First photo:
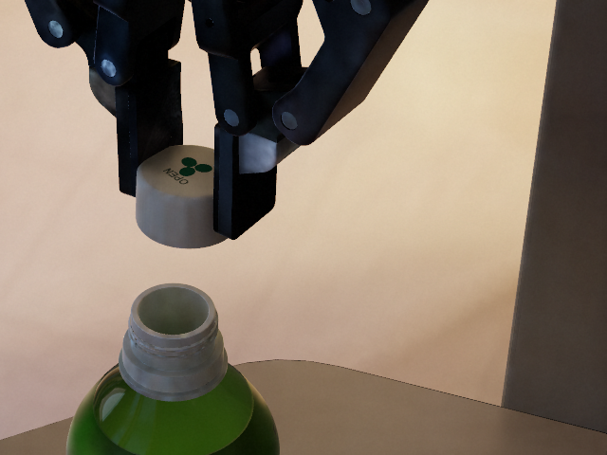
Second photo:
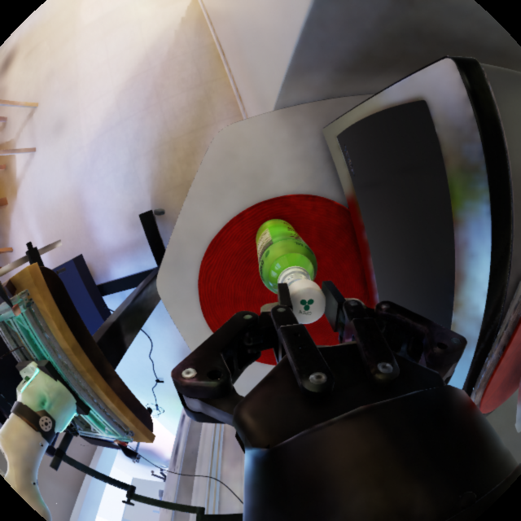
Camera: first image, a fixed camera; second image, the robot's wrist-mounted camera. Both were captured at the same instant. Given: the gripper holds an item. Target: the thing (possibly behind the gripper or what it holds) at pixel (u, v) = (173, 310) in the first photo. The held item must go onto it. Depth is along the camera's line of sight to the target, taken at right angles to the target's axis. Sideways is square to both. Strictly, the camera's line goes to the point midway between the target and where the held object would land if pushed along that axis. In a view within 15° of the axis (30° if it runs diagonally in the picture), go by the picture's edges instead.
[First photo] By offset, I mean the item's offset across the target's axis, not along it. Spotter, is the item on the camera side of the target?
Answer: No
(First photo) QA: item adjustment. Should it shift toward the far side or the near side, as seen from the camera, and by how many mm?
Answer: Near side, 8 mm
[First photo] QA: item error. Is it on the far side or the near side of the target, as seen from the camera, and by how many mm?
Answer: Far side, 8 mm
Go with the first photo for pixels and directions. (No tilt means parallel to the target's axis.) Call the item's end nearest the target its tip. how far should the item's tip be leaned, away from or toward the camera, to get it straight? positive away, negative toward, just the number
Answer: +5°
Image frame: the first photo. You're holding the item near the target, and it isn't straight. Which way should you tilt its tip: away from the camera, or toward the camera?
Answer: away
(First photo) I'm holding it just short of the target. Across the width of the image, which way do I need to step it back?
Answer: To the left.
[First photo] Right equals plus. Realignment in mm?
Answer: -4 mm
